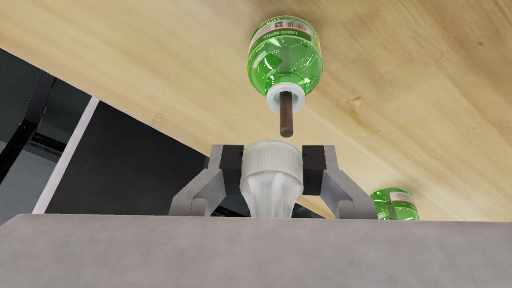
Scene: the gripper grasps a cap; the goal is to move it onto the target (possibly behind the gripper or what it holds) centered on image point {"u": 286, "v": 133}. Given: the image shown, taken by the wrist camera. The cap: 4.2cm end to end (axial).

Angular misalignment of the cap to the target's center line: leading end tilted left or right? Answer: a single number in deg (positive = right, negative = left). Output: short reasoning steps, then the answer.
Leading end at x=271, y=159
20 mm back along its center line: x=271, y=195
If it were straight, that would be at x=271, y=195
The difference has a component of 0.2 px left
At about 2.33 px/mm, that's 0.2 / 2.33 = 0.1 mm
Its tail end leans asin(0.1 / 20) = 0° that way
So: 0
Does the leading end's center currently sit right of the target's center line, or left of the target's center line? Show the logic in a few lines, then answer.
Leading end at x=271, y=159, target at x=286, y=133
Gap along the axis ≈ 18.0 mm
Pushed straight on, it lands at x=272, y=131
Its miss has a component of 14.6 px left
Scale that way ≈ 2.0 px/mm
Offset = 14.6 / 2.0 = 7.3 mm
So: left
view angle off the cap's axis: 51°
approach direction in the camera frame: [0.04, -0.75, 0.66]
